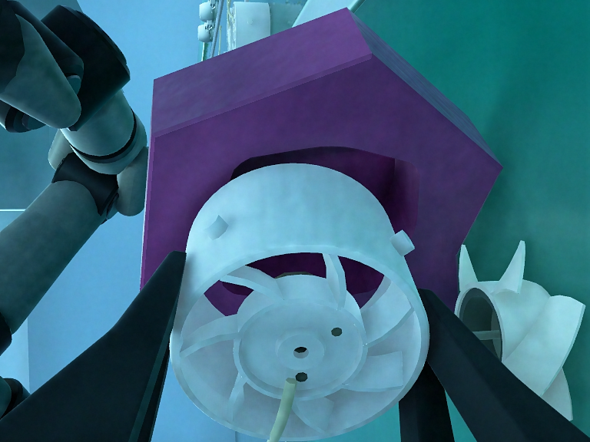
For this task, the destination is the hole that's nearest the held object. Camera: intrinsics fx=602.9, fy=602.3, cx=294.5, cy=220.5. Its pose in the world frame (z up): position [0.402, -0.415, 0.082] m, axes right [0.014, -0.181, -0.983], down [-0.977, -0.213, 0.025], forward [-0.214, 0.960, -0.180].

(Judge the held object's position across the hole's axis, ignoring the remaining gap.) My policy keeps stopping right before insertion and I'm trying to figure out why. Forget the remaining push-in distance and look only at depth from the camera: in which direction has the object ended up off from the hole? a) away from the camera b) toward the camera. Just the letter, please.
b
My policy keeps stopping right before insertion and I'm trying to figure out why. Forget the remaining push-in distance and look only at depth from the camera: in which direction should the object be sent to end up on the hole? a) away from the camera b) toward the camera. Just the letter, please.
a
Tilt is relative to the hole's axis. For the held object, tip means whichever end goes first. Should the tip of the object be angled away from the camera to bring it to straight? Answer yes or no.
no
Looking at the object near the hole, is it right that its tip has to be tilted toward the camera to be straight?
Yes
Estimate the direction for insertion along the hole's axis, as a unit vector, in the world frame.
[0.48, 0.88, 0.00]
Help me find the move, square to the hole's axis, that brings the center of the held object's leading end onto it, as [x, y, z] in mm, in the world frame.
[0.6, -0.3, -7.5]
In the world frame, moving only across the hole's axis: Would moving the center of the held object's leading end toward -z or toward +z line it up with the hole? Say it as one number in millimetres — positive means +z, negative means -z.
-7.5
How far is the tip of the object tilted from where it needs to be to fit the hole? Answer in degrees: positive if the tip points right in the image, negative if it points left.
+3°
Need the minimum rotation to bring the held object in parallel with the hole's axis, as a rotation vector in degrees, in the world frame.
[6, -3, -11]
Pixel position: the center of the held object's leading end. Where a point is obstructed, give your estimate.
[291, 258]
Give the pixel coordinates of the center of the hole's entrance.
[316, 232]
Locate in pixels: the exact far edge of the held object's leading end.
[310, 336]
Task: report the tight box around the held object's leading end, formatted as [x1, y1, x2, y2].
[186, 163, 394, 338]
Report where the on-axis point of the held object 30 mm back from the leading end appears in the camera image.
[299, 341]
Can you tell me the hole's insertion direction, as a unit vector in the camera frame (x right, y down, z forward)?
[-0.15, -0.65, 0.74]
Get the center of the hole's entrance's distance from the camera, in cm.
15.2 cm
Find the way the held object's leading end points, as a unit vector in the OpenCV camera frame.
[-0.06, -0.49, 0.87]
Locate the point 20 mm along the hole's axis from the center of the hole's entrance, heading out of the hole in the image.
[332, 291]
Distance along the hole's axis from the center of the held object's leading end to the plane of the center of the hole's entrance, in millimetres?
8.1 mm
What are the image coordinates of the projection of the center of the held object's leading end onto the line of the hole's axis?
[322, 255]
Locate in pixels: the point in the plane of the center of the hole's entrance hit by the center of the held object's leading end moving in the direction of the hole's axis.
[286, 235]
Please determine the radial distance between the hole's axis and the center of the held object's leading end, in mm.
7.6 mm
